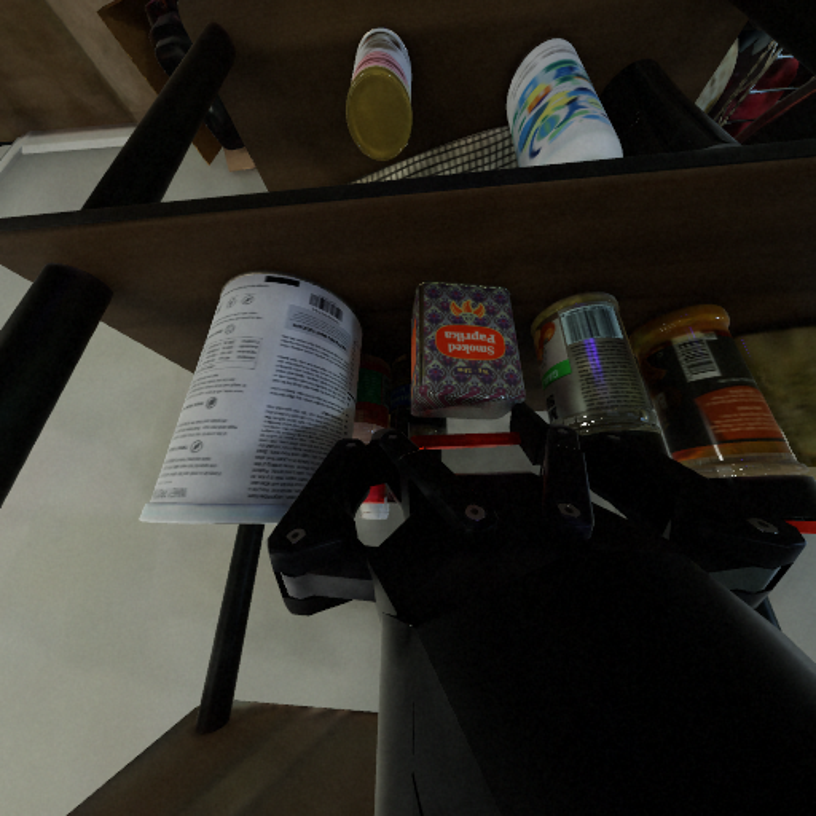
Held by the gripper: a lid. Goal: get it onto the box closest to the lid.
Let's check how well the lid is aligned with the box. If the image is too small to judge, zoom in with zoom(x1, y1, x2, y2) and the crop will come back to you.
zoom(380, 300, 630, 550)
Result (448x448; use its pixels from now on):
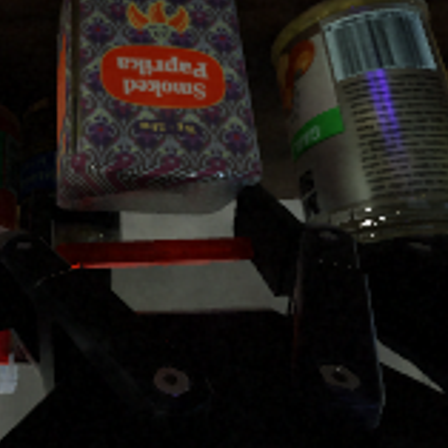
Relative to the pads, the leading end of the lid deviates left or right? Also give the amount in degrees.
Can't tell exactly from this view: probably between 20° left and 14° right. I'd look again from closer, or from another side.
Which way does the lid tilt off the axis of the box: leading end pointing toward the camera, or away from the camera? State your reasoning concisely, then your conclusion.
If it were straight, the lid would be seen about 75° from end-on
It's seen about 86° from end-on
Its back end leans 86 - 75 = 11° away from the camera, so its leading end points toward the camera
Answer: toward
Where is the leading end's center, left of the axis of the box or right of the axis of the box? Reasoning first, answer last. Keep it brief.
Leading end at (142, 245), box at (151, 192)
Gap along the axis ≈ 16.6 mm
Pushed straight on, it lands at (140, 200)
Its miss has a component of 11.7 px left
Scale that way ≈ 2.88 px/mm
Offset = 11.7 / 2.88 = 4.1 mm
Answer: left
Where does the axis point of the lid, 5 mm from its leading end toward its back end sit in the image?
(143, 259)
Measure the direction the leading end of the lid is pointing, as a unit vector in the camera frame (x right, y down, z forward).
[-0.04, -0.98, 0.19]
